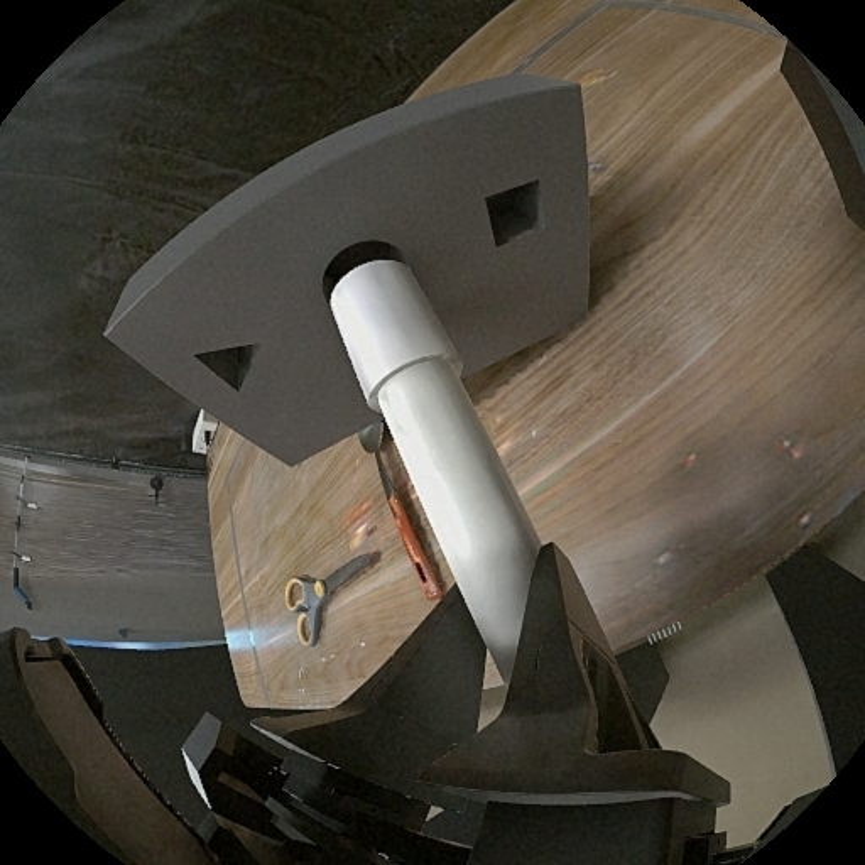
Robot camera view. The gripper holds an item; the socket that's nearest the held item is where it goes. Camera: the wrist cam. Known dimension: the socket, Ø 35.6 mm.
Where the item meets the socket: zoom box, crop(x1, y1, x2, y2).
crop(110, 110, 600, 600)
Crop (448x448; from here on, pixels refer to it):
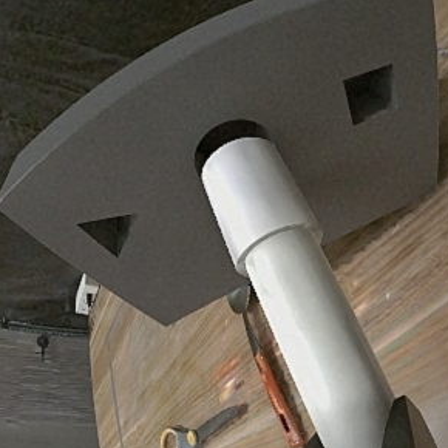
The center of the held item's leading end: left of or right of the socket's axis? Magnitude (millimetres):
right, 0.1 mm
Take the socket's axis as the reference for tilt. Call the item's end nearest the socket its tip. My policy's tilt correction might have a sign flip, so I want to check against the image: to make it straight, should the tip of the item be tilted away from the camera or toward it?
The tip should be tilted away from the camera.
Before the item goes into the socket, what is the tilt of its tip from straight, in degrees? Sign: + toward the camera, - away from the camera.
+13°
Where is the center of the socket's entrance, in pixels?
[235, 156]
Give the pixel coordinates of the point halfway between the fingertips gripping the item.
[365, 423]
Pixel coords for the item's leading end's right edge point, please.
[277, 151]
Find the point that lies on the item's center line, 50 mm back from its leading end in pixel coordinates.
[287, 266]
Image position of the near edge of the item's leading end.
[228, 142]
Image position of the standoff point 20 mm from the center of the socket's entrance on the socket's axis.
[246, 181]
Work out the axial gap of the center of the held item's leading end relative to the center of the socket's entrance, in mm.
6.3 mm
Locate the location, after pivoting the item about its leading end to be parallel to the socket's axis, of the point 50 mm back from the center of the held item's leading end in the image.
[278, 251]
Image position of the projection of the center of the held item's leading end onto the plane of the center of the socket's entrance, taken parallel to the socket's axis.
[237, 160]
